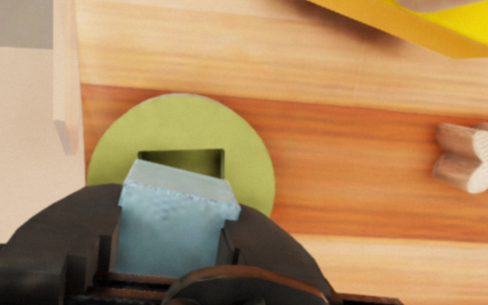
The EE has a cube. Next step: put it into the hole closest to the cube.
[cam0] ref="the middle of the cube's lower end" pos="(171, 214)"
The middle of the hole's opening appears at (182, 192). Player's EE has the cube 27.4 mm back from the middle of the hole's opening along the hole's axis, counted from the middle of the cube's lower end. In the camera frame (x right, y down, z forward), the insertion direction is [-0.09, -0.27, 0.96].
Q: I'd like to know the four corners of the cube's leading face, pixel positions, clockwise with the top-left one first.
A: (136, 156), (228, 180), (202, 266), (114, 247)

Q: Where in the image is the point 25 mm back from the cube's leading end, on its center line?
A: (169, 246)

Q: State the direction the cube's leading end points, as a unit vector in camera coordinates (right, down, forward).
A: [-0.10, -0.27, 0.96]

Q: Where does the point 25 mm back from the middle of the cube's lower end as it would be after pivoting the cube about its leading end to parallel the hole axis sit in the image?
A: (169, 246)

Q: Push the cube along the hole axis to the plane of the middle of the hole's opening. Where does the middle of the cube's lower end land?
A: (172, 190)

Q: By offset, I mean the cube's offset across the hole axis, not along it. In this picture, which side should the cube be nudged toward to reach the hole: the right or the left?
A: It should be nudged toward the right.

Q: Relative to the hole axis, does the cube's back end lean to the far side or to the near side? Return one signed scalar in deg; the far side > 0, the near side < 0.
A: 0

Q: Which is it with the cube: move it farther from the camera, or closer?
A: Move it farther from the camera, 0.9 mm.

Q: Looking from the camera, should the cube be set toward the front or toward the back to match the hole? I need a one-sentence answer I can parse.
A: It should be set toward the back.

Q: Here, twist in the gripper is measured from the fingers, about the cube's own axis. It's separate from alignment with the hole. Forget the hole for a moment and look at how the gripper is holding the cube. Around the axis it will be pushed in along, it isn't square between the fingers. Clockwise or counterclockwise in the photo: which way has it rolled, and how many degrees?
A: clockwise, 7 degrees

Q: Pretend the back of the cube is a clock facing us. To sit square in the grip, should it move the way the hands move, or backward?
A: It should move backward, 7°.

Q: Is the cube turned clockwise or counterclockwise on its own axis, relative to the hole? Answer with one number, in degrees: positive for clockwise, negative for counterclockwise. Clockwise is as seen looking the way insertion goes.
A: 16

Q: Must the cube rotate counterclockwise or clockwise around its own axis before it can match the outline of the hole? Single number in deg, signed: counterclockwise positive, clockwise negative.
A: 16
